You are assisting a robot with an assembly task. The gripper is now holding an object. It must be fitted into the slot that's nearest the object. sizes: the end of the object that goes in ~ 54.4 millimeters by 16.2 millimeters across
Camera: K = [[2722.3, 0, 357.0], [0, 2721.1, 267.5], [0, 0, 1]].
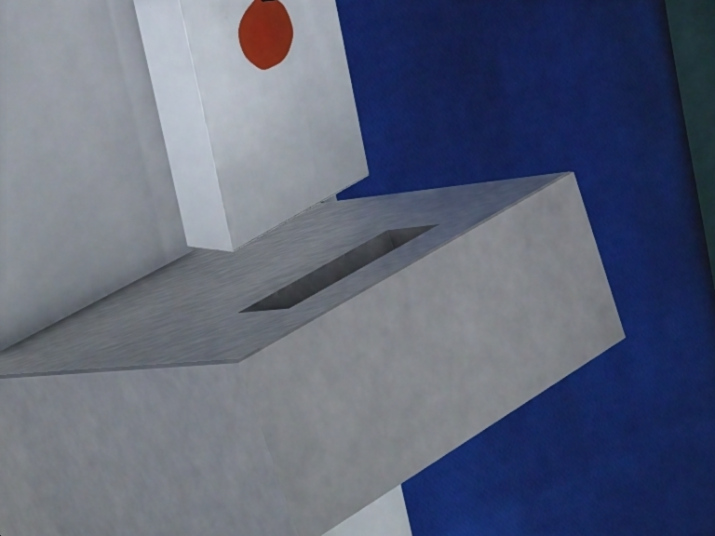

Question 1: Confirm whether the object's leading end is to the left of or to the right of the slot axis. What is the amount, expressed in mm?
left, 9.8 mm

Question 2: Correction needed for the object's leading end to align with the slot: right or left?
right

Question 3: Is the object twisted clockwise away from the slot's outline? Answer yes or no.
No

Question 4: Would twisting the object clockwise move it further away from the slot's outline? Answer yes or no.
No

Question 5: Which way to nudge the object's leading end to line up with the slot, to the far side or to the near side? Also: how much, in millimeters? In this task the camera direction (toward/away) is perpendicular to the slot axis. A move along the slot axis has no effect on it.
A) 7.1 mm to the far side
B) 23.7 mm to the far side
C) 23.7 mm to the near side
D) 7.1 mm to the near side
C

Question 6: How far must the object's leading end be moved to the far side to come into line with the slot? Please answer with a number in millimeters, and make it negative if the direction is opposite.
-23.7

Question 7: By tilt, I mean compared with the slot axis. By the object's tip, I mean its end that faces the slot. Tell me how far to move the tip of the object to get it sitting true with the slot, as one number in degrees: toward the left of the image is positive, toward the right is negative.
-7°

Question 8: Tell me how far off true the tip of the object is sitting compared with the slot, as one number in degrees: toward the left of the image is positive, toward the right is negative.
7°

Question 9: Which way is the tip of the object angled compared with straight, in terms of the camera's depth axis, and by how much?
Away from the camera, 8°

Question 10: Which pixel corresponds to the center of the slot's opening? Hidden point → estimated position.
(340, 267)

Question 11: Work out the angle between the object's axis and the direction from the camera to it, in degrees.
71°

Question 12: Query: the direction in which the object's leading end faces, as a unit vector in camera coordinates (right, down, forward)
[0.18, 0.92, 0.34]

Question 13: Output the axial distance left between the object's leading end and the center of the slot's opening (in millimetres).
14.5 mm

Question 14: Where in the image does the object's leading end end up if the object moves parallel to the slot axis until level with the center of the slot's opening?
(297, 262)

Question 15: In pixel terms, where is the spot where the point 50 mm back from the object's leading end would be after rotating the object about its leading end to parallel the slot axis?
(218, 28)

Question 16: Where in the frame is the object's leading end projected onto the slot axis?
(322, 214)
